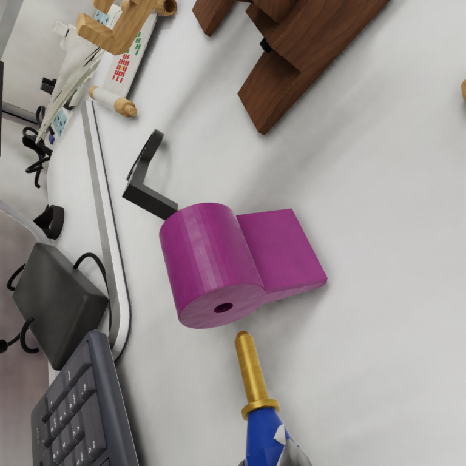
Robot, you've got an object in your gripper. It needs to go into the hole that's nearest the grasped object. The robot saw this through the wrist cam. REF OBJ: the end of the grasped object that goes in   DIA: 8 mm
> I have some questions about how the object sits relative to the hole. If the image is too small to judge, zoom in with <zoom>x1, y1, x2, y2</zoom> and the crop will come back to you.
<zoom>150, 260, 320, 430</zoom>
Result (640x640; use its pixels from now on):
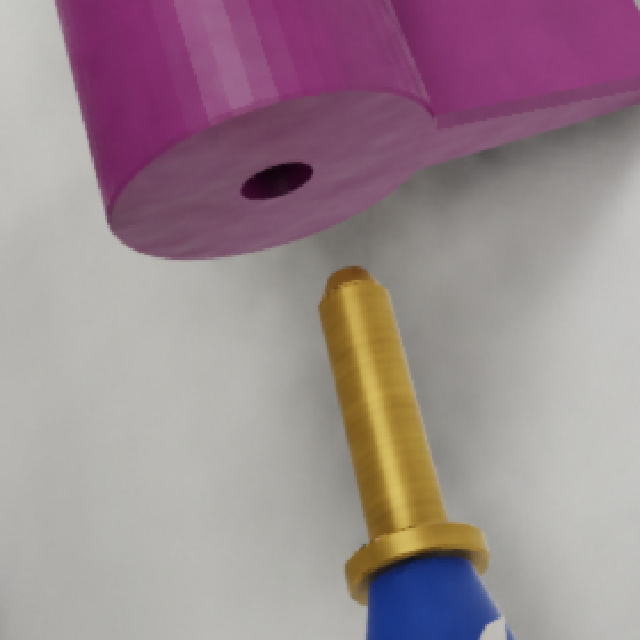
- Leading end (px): (347, 276)
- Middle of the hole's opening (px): (277, 181)
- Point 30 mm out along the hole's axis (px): (358, 439)
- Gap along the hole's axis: 12.5 mm
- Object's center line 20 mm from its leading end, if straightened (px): (406, 454)
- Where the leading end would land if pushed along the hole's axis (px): (314, 177)

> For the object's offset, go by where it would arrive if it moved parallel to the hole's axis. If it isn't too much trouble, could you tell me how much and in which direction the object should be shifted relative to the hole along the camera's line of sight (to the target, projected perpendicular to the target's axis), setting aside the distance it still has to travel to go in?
2.2 mm toward the camera

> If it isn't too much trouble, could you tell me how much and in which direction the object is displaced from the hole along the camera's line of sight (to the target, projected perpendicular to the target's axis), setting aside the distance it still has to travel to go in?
2.2 mm away from the camera

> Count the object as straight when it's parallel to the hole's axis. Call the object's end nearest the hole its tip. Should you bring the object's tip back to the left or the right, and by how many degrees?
The left, 4°

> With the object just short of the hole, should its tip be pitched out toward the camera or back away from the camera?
Out toward the camera
